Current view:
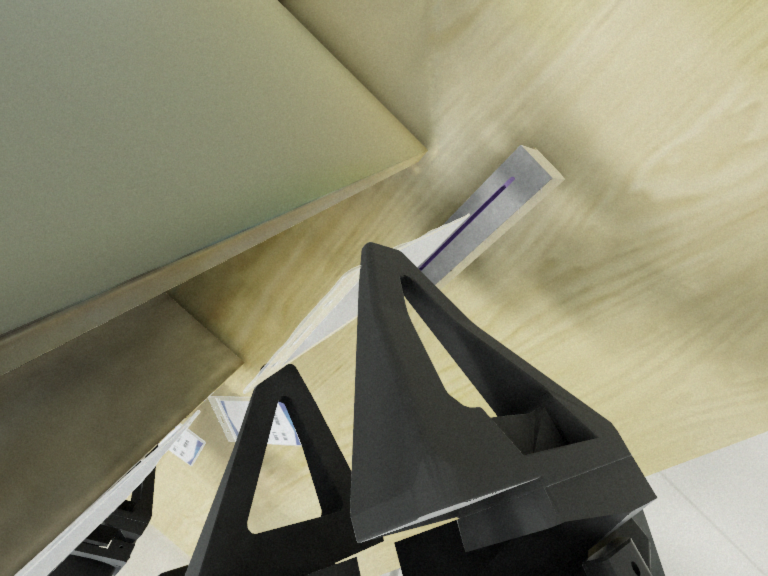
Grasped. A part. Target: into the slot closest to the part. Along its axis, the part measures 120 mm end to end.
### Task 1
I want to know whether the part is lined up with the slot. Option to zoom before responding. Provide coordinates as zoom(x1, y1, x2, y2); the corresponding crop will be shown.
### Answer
zoom(220, 50, 680, 510)
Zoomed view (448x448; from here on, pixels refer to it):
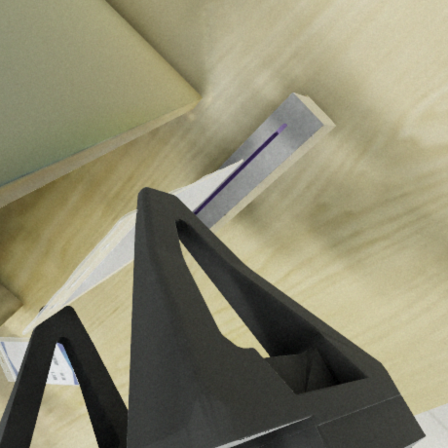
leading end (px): (200, 202)
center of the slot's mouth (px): (232, 176)
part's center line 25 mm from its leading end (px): (183, 213)
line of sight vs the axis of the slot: 23 degrees
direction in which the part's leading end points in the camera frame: [0.48, -0.30, 0.83]
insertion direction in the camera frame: [0.55, -0.22, 0.80]
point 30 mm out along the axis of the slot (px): (211, 182)
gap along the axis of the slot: 25.8 mm
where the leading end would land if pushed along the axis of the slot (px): (218, 196)

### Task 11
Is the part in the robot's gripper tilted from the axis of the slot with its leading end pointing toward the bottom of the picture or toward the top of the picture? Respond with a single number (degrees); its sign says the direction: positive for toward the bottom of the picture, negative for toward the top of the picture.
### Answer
-6

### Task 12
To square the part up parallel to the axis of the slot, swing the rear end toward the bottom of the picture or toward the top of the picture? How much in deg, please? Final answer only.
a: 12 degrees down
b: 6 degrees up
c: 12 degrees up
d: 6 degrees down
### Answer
b

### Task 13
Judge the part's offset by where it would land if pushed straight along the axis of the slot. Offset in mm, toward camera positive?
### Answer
-12.8 mm

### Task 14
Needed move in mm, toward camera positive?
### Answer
12.8 mm

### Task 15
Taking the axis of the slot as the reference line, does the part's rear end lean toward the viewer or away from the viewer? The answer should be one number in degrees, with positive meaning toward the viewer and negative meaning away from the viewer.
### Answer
3

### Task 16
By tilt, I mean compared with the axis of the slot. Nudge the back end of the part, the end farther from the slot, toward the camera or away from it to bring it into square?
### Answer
Away from it
